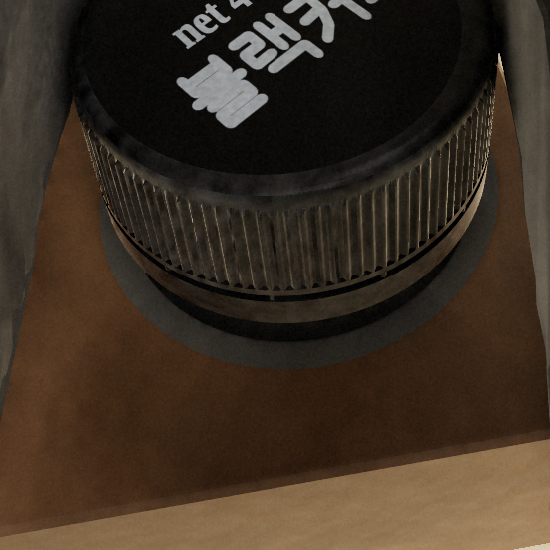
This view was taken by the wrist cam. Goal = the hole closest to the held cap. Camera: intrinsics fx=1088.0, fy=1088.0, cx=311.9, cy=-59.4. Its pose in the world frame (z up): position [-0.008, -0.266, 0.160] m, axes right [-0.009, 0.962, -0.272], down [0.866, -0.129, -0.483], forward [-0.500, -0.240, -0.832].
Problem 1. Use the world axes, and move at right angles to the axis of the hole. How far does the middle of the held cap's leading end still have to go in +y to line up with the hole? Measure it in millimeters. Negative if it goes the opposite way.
-1.2
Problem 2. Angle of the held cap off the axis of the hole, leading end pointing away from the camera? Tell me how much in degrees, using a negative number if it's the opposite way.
1
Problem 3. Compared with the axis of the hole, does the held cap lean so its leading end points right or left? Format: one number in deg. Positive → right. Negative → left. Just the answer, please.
0
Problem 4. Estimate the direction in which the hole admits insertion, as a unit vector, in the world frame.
[0.34, -0.21, -0.92]
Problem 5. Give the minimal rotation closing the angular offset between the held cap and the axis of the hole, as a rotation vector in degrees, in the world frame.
[0, -1, 0]
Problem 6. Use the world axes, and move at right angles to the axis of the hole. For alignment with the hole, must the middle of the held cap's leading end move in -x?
Yes
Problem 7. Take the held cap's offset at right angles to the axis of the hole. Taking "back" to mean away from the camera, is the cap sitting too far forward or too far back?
too far forward
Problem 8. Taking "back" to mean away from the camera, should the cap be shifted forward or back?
back
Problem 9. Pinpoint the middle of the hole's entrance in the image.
[299, 183]
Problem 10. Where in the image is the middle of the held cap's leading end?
[295, 151]
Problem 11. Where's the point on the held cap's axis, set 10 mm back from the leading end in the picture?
[290, 86]
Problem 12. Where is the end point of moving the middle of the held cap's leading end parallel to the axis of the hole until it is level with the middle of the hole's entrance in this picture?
[302, 237]
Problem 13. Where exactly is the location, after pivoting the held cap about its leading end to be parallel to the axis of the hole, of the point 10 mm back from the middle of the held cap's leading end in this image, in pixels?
[289, 85]
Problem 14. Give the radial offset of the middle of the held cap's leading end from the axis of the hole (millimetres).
7.7
